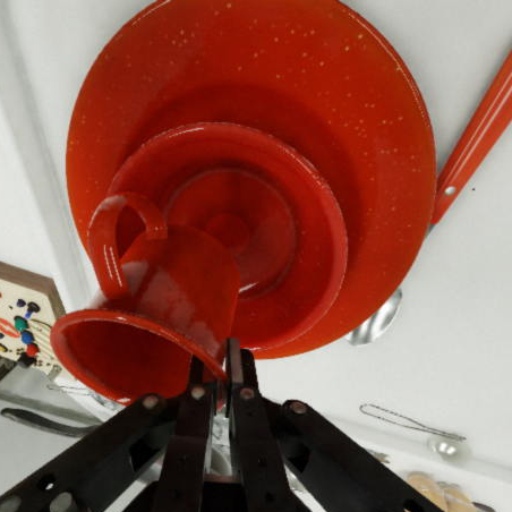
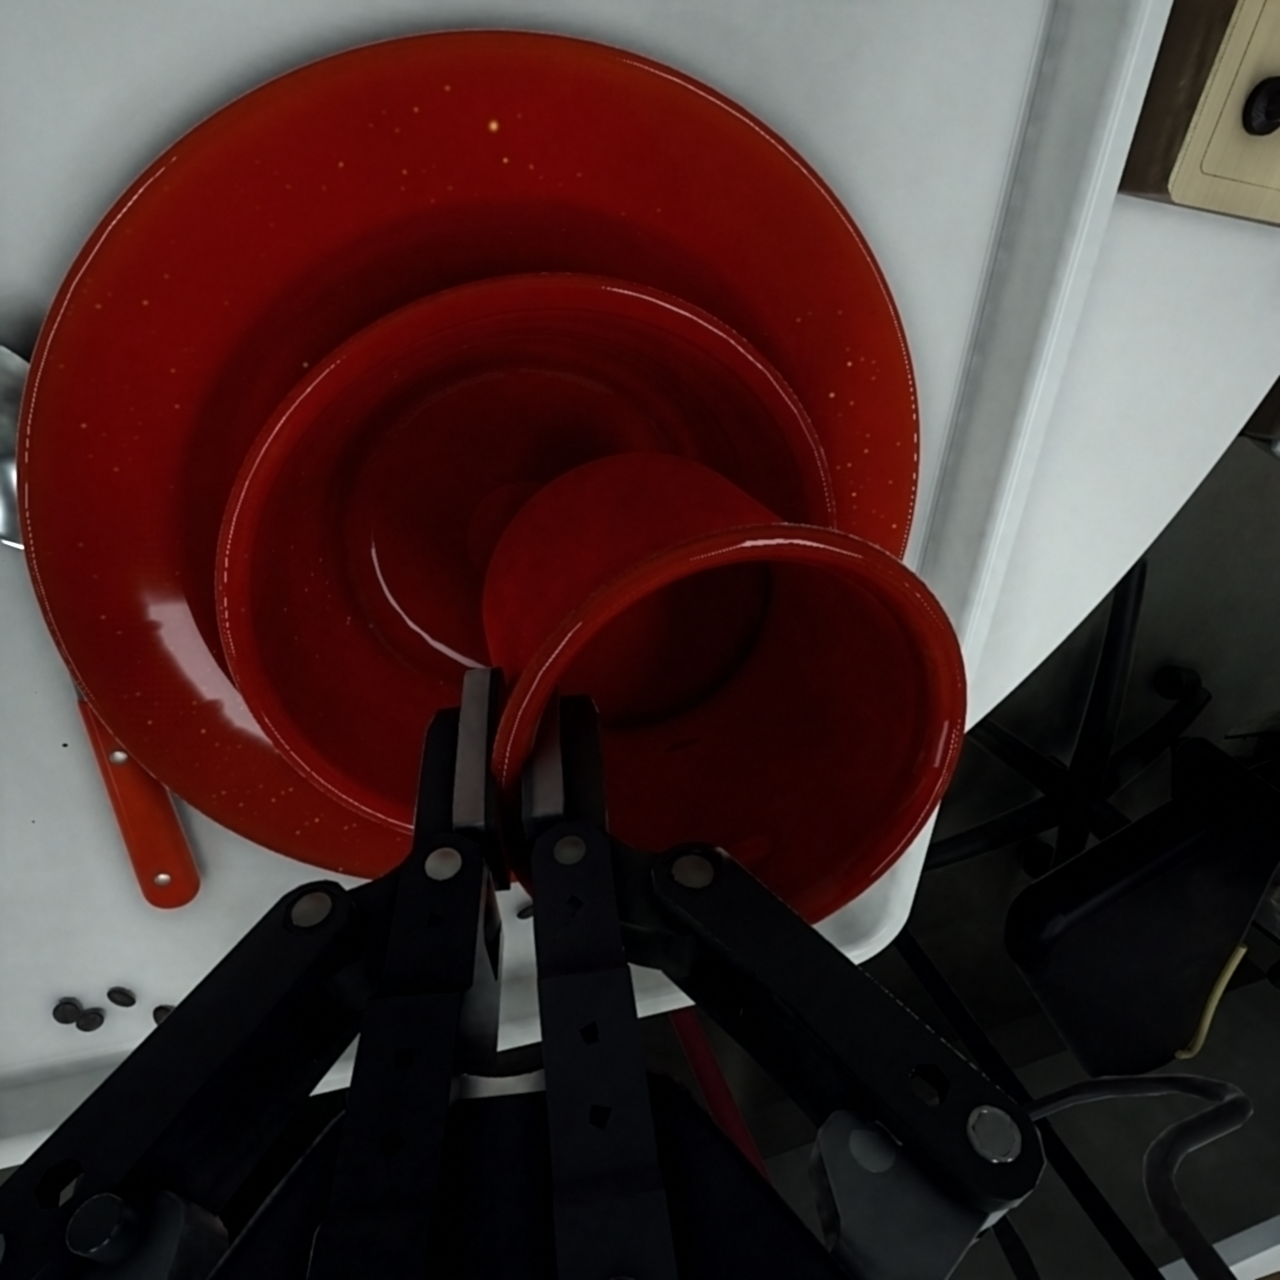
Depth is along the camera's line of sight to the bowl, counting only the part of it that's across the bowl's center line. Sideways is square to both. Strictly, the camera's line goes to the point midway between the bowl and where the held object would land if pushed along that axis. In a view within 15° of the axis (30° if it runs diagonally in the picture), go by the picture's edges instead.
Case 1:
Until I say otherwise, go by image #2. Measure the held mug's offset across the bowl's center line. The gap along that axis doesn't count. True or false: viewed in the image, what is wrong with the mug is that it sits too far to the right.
True
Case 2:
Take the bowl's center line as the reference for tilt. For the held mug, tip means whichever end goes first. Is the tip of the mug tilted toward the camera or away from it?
away
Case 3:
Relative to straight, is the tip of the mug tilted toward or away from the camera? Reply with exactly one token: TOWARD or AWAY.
AWAY
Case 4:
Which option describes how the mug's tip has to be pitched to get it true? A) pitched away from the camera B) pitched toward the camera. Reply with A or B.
B
